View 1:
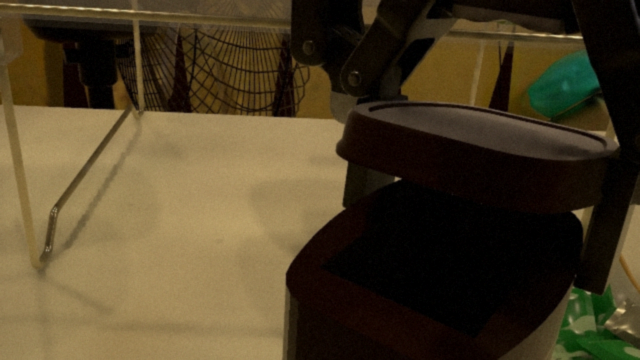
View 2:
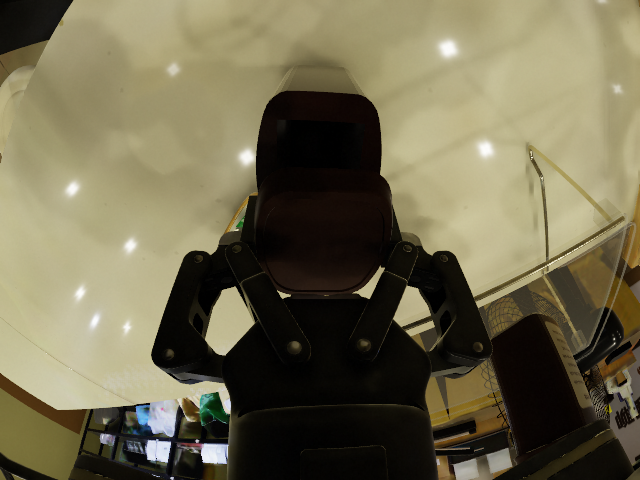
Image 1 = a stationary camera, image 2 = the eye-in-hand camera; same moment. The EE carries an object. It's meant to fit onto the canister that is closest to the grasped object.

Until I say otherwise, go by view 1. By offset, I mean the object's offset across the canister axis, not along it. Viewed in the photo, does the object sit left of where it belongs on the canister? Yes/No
No
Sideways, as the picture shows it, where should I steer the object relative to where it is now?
Further left
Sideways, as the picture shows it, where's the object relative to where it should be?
Too far right
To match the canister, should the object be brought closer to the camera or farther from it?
Closer
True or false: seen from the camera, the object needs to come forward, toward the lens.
True
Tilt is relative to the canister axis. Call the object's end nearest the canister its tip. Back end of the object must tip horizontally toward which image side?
Left
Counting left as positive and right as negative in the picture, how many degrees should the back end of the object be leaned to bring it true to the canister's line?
3°
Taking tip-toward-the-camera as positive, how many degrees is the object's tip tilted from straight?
13 degrees
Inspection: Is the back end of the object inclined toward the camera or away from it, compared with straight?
The back end is inclined 13° away from the camera.
